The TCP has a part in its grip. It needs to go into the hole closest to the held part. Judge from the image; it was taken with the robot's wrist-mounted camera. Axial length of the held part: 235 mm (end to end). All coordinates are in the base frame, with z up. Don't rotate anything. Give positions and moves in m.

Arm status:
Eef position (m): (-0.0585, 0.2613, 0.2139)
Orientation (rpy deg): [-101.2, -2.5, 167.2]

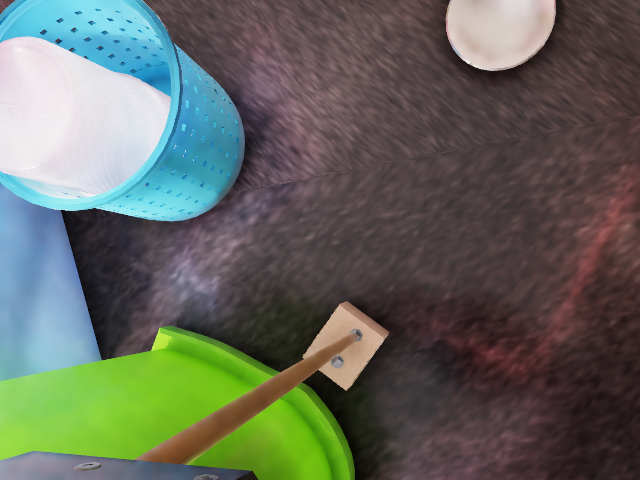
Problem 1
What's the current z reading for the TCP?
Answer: 0.2139

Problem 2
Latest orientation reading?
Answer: [-101.2, -2.5, 167.2]

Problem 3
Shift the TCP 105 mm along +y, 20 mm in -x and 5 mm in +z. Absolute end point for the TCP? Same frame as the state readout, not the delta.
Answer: (-0.0785, 0.3663, 0.2189)
